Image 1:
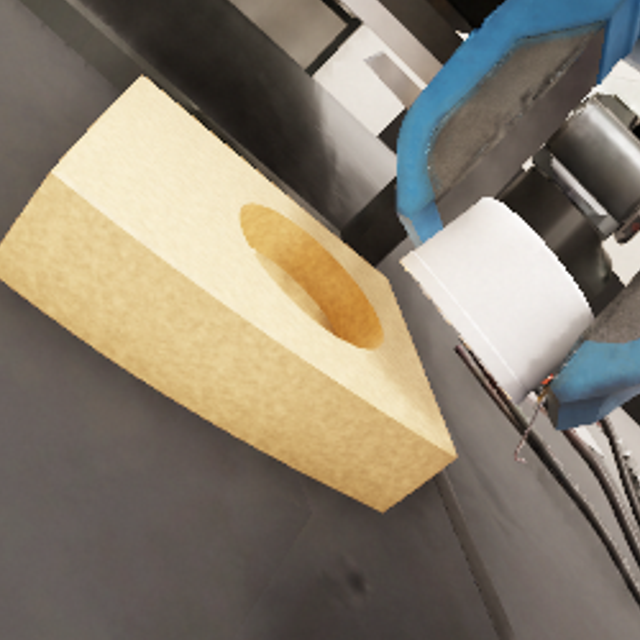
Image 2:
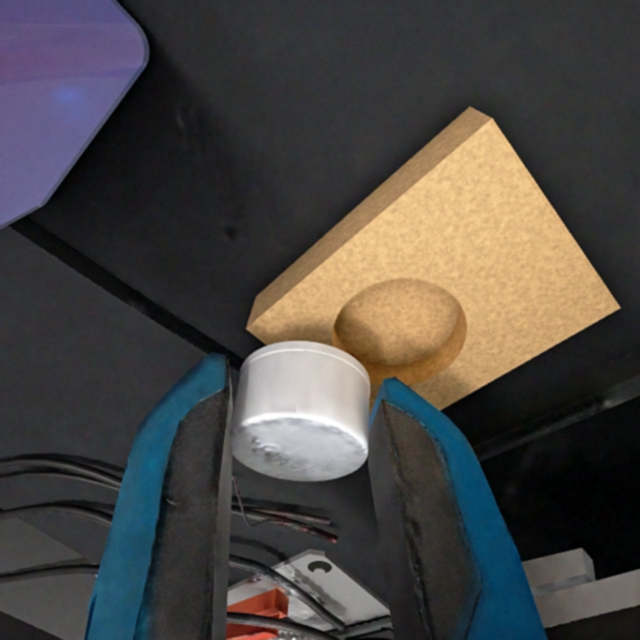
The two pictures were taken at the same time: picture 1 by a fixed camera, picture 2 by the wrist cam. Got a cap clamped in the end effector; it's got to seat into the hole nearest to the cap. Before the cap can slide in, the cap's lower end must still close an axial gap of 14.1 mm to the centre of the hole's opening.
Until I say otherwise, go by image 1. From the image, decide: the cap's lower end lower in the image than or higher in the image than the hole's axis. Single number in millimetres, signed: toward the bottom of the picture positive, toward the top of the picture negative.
+31.2
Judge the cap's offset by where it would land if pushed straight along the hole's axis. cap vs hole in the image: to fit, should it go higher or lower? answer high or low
high
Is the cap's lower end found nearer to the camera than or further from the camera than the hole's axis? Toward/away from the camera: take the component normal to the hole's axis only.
Further
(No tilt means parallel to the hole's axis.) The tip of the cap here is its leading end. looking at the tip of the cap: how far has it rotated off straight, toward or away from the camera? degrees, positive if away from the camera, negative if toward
-12°
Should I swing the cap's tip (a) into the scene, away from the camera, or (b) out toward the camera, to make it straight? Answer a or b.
a
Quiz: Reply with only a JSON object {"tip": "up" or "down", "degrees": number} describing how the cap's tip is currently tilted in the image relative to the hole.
{"tip": "up", "degrees": 5}
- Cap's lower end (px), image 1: (457,333)
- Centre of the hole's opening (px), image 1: (314,273)
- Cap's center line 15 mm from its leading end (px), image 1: (511,290)
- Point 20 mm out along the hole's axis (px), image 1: (377,211)
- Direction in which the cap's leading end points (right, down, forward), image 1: [-0.78, 0.62, 0.00]
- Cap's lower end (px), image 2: (304,383)
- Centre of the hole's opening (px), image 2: (398,336)
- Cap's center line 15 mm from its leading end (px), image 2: (299,425)
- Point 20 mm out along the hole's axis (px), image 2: (406,377)
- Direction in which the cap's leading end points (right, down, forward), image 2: [0.07, -0.72, 0.69]
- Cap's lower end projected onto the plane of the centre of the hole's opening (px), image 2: (307,354)
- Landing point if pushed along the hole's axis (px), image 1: (410,375)
